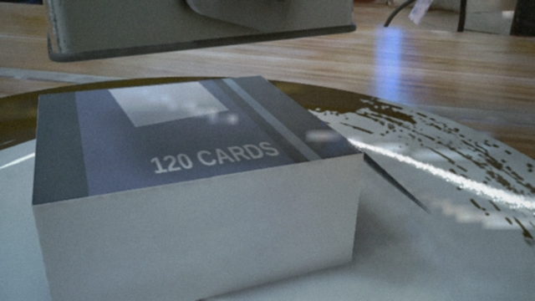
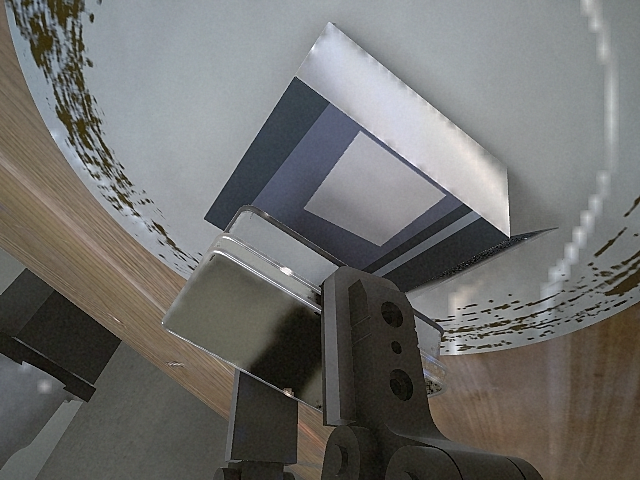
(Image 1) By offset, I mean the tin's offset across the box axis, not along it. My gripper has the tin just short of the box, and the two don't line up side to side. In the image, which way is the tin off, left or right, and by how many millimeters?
Right, 4.3 mm

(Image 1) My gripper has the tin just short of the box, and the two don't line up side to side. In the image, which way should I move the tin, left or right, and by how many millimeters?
Left, 4.3 mm

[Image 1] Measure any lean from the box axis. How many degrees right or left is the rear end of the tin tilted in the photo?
3° left.

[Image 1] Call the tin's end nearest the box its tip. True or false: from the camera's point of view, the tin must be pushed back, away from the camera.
True

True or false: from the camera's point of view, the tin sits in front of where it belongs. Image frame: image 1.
True

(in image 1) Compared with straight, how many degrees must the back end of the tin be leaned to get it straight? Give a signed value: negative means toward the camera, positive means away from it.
-4°

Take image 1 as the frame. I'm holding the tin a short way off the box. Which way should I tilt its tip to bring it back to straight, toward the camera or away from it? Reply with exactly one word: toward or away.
away

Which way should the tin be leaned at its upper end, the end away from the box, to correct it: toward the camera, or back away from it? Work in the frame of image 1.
Toward the camera
